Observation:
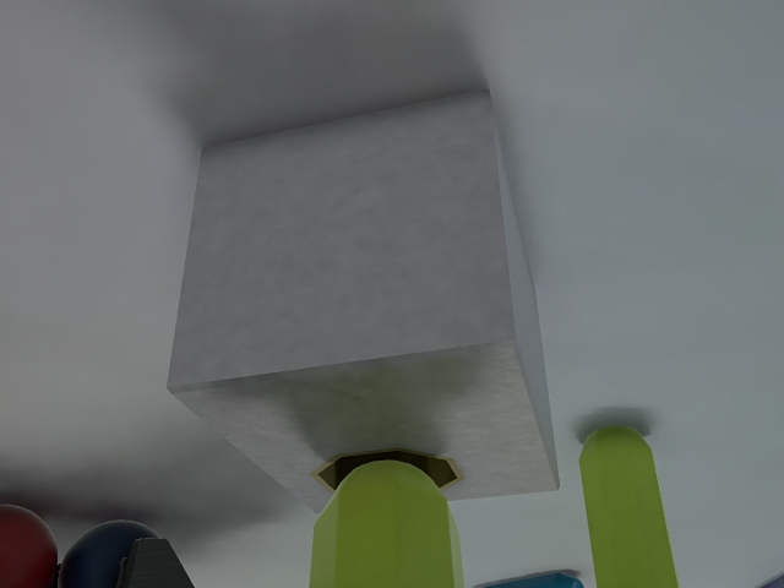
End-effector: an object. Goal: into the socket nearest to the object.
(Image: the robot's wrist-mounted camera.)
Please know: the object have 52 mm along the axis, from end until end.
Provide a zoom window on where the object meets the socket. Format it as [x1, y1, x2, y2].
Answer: [210, 268, 530, 588]
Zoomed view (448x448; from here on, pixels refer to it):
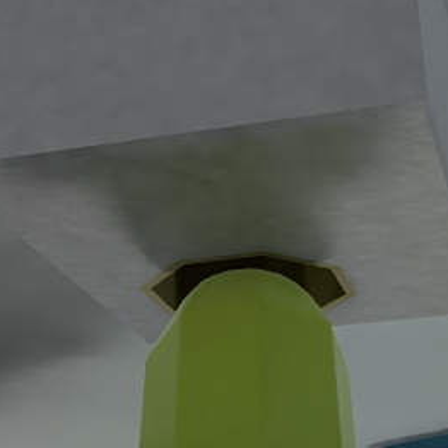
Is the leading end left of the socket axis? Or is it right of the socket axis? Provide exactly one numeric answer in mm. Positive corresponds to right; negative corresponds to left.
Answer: -0.2
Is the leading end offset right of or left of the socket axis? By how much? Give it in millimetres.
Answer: 0.2 mm left
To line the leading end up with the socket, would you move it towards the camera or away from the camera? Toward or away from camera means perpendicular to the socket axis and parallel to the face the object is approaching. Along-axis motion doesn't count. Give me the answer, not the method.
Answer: away
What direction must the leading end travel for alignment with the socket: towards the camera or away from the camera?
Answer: away
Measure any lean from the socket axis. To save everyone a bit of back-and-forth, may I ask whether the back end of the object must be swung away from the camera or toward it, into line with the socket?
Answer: Away
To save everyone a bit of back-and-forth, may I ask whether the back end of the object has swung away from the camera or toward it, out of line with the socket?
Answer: Toward
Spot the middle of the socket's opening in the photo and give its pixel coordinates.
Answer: (249, 291)
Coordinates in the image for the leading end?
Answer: (247, 309)
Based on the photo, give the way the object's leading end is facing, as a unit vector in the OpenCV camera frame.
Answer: [-0.01, -0.59, 0.81]
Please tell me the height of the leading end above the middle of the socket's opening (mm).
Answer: 4.2
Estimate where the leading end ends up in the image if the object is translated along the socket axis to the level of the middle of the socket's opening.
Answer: (247, 270)
